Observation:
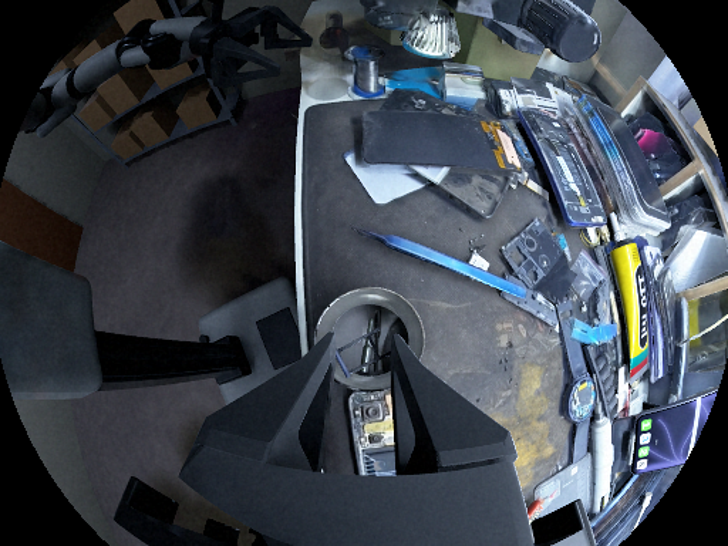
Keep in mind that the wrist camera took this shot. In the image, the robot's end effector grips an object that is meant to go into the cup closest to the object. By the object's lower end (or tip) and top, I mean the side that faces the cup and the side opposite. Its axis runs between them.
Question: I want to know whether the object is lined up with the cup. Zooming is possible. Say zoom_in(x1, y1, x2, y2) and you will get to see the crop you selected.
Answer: zoom_in(240, 190, 490, 440)
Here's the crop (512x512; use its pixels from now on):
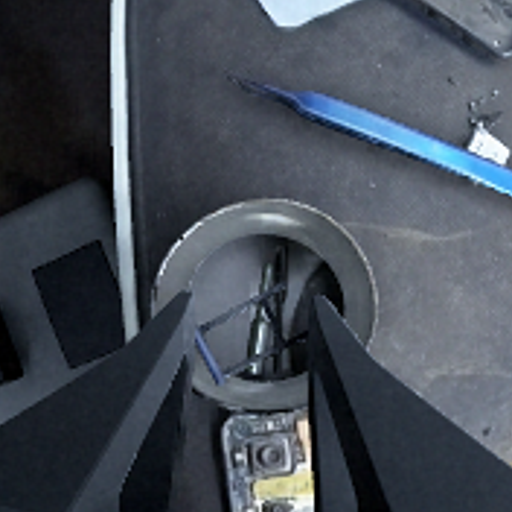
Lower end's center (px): (251, 333)
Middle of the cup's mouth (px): (264, 307)
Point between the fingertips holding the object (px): (252, 313)
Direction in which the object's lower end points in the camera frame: [0.01, 0.47, 0.88]
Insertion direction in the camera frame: [0.02, 0.27, 0.96]
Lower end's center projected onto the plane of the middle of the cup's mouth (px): (252, 332)
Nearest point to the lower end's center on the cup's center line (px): (264, 307)
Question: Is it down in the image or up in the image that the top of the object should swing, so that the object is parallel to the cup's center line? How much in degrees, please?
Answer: Unclear from this view: probably between 30° up and 35° down. A closer look or another angle would help.
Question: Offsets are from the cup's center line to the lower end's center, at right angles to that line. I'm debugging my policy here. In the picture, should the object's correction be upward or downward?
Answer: Upward
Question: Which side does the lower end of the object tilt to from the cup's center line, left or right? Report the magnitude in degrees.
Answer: Can't tell exactly from this view: somewhere between 31° left and 34° right. A closer look or another angle would help.
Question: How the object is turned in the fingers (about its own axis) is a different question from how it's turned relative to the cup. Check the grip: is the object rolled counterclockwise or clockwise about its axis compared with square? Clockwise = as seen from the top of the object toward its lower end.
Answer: Counterclockwise
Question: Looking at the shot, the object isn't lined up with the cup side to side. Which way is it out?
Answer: Left
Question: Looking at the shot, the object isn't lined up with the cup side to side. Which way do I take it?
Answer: Right
